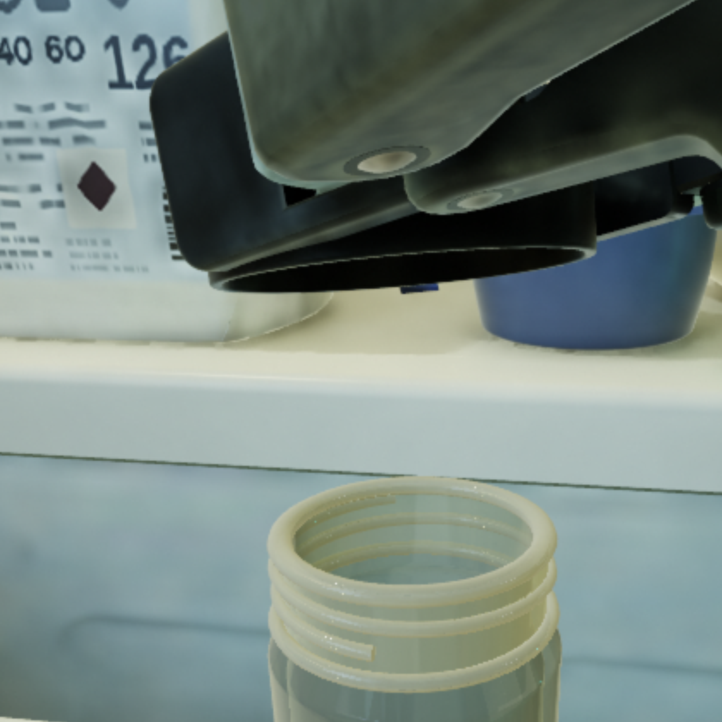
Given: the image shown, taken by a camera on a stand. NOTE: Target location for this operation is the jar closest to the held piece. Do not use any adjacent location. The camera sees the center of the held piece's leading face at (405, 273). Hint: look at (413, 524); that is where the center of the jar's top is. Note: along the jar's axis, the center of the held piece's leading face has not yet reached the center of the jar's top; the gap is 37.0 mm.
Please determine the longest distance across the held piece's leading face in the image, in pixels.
388 px
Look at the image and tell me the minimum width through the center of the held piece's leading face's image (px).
33 px
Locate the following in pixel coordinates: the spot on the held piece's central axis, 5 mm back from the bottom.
(402, 234)
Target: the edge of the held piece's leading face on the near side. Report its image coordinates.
(401, 253)
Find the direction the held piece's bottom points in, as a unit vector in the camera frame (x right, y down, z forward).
[0.09, 0.98, 0.20]
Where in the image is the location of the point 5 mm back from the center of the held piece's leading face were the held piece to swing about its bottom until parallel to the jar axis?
(404, 234)
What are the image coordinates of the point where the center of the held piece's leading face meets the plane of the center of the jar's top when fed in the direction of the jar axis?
(413, 523)
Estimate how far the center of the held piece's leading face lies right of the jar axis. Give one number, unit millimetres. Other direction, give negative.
0
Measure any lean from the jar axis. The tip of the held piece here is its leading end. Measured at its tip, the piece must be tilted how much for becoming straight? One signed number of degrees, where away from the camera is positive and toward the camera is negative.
+13°
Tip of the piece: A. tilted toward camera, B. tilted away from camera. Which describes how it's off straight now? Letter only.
A
